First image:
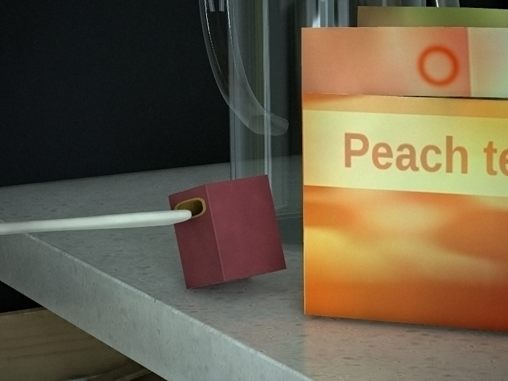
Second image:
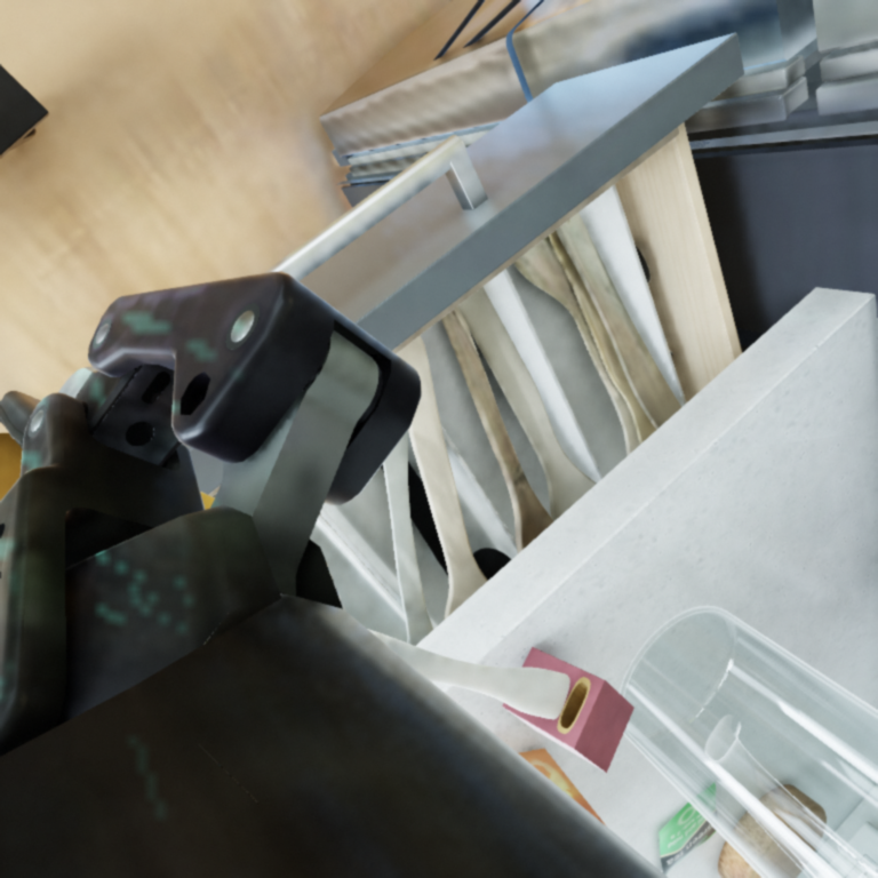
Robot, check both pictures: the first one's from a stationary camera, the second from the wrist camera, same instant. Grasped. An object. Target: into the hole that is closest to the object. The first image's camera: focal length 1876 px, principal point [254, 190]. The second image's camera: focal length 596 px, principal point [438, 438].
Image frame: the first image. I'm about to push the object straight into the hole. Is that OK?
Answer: No. Tilt the object's tail end 4 degrees down in the image and 14 degrees farther from the camera, pivoting on its leading end. Move the object 3 mm up in the image. Then slide it straight in.
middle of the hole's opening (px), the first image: [189, 209]
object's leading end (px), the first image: [178, 217]
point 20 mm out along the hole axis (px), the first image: [156, 214]
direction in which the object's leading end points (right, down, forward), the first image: [0.66, -0.04, 0.75]
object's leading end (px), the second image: [562, 697]
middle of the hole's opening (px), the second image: [574, 705]
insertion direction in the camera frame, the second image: [0.57, 0.61, 0.55]
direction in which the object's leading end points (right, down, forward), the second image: [0.65, 0.39, 0.65]
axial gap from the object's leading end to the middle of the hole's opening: 7 mm
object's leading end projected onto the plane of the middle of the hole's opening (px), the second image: [569, 702]
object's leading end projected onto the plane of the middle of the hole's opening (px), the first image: [191, 215]
